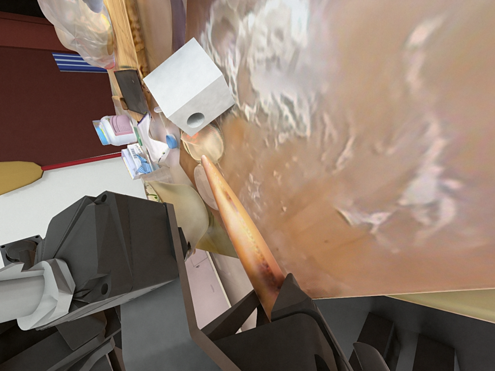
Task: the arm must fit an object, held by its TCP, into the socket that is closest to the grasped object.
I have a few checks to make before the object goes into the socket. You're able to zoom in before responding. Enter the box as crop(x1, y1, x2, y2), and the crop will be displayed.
crop(140, 80, 280, 220)
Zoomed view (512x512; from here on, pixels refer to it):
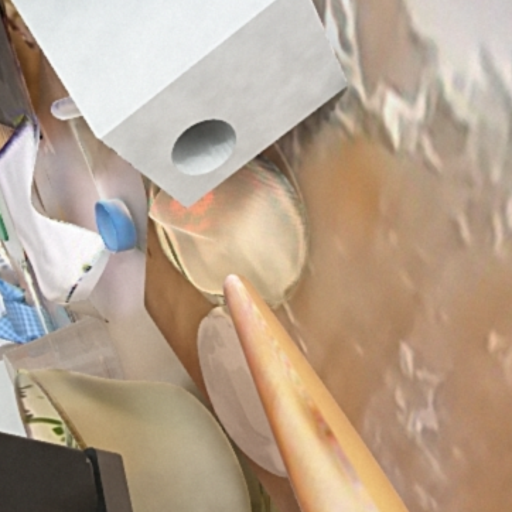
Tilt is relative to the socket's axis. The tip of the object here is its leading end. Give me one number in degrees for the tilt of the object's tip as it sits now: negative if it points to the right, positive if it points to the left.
-5°
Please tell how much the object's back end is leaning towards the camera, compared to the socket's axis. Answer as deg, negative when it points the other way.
-9
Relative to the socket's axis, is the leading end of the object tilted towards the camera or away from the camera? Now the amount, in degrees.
9° towards
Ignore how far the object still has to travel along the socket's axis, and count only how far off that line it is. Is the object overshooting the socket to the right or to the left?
left
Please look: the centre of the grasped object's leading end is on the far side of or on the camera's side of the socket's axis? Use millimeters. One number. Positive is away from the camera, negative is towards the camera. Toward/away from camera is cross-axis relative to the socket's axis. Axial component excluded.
-1
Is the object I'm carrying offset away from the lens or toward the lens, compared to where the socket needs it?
It's offset toward the lens.
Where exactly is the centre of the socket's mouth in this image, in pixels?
(204, 148)
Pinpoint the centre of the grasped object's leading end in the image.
(231, 277)
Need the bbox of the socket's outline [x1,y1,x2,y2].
[171, 119, 235, 174]
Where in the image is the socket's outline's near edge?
(191, 125)
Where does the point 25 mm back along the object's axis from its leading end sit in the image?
(280, 371)
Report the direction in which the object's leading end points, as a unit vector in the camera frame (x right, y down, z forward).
[-0.47, -0.88, 0.07]
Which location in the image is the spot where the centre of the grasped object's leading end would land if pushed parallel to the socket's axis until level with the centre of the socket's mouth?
(162, 170)
